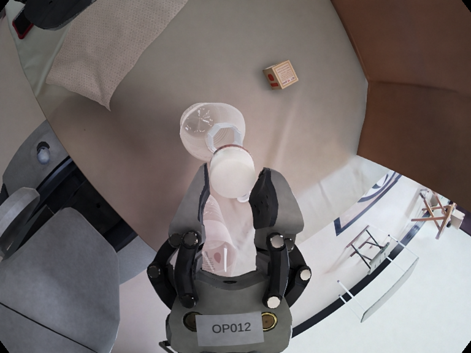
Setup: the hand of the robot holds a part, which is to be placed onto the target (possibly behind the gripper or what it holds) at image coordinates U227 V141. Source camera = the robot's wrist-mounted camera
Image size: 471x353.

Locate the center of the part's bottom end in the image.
(231, 164)
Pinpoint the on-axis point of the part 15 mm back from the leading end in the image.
(232, 175)
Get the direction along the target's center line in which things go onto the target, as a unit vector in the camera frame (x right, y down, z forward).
[-0.29, -0.36, 0.89]
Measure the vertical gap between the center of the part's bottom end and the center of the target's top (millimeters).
10 mm
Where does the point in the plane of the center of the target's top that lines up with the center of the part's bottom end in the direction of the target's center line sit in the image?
(228, 160)
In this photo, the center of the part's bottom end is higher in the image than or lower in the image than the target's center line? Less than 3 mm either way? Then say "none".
Lower
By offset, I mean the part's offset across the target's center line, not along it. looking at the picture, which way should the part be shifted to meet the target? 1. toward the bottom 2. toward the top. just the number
2
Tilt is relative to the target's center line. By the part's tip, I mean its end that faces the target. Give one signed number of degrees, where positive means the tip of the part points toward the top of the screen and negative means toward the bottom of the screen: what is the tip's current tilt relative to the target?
8.4
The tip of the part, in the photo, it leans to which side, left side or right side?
right
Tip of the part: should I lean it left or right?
Left.
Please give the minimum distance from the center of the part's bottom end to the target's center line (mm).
16 mm
